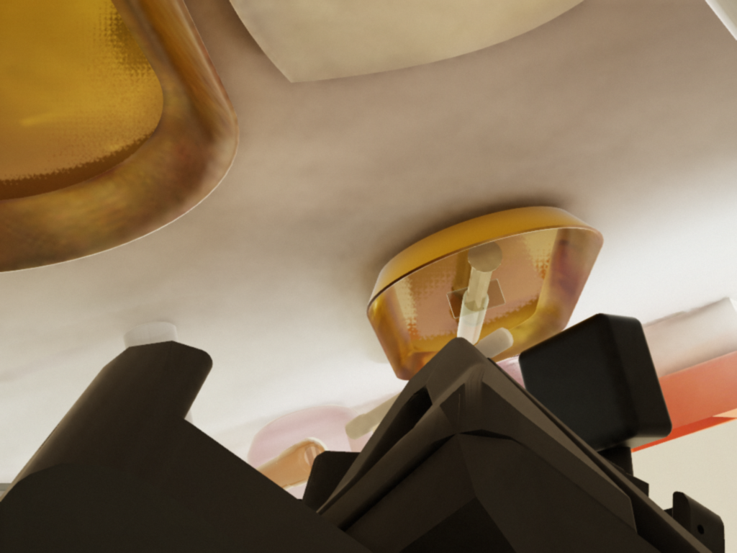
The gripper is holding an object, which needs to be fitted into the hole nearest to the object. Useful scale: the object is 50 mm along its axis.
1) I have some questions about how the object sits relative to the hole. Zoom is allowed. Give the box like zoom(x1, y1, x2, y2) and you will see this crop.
zoom(260, 380, 410, 530)
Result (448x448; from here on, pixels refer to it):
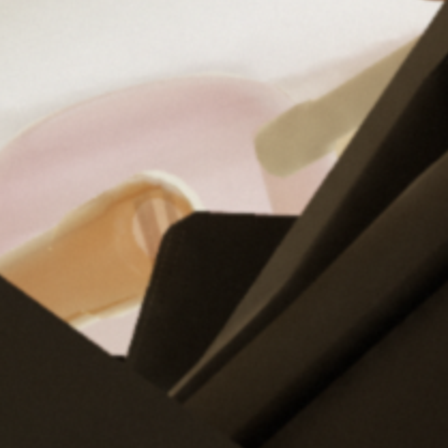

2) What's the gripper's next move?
Shift the object 2 mm toward the viewer. Then guide it straight in.

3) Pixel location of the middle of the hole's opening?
[159, 230]

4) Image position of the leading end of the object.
[277, 151]

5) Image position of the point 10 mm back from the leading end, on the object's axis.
[352, 104]

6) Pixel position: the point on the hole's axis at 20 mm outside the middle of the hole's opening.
[298, 141]

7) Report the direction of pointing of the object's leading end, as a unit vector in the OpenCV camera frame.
[-0.54, 0.45, 0.71]

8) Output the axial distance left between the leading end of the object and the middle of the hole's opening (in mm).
15 mm

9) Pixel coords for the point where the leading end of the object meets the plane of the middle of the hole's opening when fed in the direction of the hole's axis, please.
[176, 215]

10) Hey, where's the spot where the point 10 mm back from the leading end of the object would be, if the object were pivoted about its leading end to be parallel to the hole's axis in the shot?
[352, 102]

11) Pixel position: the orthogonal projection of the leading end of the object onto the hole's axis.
[259, 166]
